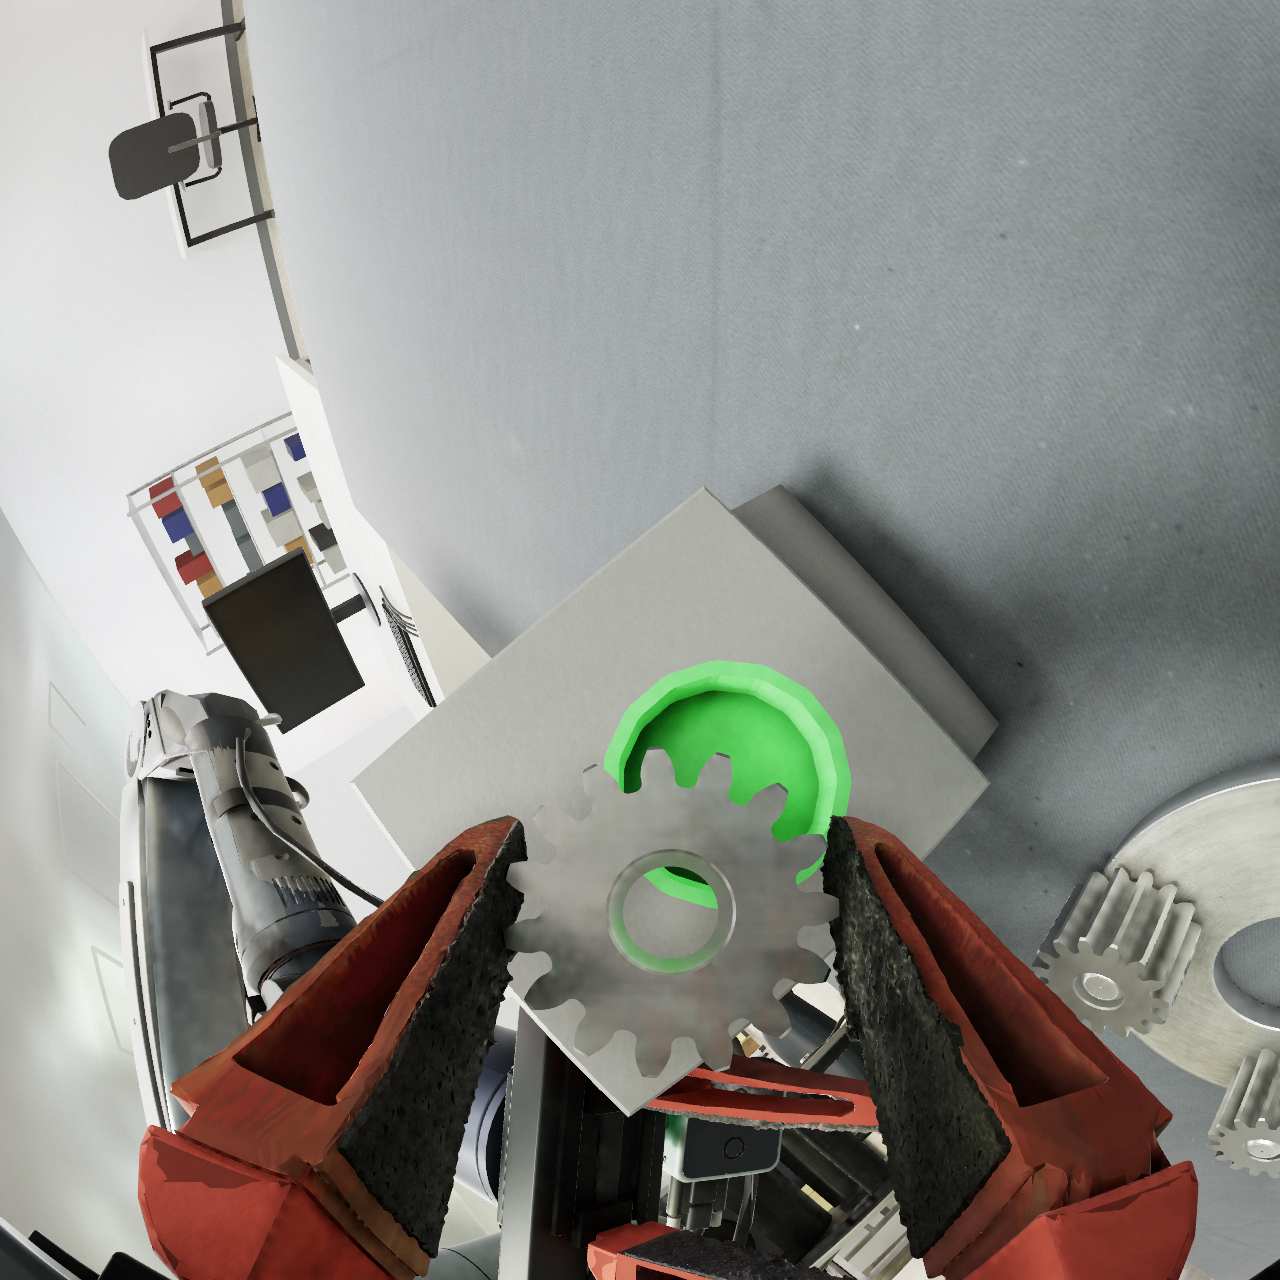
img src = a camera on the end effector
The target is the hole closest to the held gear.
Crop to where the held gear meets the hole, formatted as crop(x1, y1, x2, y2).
crop(310, 490, 1090, 1270)
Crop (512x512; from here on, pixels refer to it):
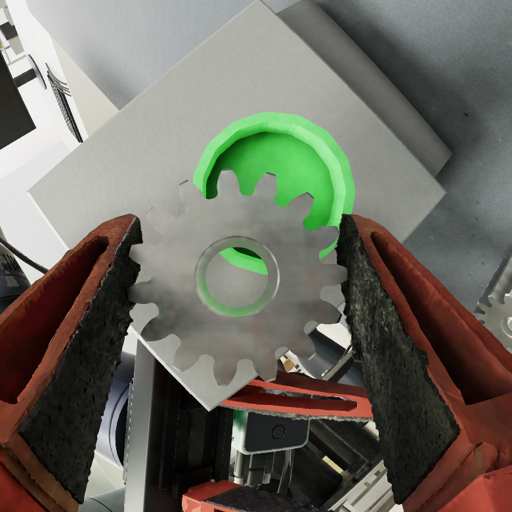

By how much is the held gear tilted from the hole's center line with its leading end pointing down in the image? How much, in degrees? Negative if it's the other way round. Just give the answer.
8

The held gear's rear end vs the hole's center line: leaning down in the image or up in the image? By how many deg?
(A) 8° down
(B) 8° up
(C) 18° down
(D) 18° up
B

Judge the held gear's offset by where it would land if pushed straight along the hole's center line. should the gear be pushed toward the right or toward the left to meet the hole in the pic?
toward the right

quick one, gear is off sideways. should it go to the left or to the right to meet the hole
to the right

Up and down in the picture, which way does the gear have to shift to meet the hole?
Up

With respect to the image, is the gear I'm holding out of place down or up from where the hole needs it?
down

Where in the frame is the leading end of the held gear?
(236, 277)

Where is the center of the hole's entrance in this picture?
(274, 192)

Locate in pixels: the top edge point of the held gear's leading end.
(236, 193)

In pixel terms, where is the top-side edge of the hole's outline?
(273, 121)

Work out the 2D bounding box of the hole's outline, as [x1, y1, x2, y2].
[202, 121, 345, 264]

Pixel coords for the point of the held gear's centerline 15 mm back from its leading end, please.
(236, 277)

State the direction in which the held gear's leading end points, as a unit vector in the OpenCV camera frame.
[0.05, 0.41, 0.91]

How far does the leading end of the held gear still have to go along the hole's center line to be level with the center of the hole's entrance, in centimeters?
Hard to tell when looking along the axis: roughly 1.70 to 3.10 cm. A side view would settle it.

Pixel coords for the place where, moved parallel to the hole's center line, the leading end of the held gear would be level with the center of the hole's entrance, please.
(236, 267)

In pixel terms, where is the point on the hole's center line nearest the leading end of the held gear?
(283, 187)
